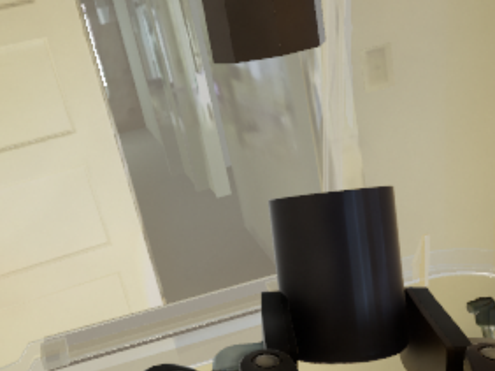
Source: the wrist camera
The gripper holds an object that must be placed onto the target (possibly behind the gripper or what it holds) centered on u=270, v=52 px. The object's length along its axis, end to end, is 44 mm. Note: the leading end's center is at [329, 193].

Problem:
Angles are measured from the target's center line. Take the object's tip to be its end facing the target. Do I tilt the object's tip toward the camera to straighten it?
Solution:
Yes.
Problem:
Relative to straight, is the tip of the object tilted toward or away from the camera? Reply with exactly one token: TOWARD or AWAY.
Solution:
AWAY
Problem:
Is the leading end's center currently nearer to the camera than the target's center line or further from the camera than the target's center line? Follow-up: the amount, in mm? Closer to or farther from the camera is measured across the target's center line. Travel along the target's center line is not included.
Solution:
Hard to tell from this view: probably between 12.0 mm nearer and 6.0 mm further. I'd look again from closer, or from another side.
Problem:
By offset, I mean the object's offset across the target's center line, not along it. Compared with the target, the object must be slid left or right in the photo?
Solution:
Left
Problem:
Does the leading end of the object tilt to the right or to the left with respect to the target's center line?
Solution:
Right
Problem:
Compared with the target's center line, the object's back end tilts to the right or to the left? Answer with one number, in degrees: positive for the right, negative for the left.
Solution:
-2.0
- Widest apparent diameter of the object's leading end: 127 px
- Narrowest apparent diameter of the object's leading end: 3 px
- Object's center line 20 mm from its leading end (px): [337, 264]
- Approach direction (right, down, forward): [-0.18, -0.92, -0.35]
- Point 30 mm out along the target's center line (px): [288, 165]
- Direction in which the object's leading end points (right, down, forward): [-0.11, -0.99, -0.01]
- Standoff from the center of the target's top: 40.5 mm
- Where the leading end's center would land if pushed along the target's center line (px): [309, 44]
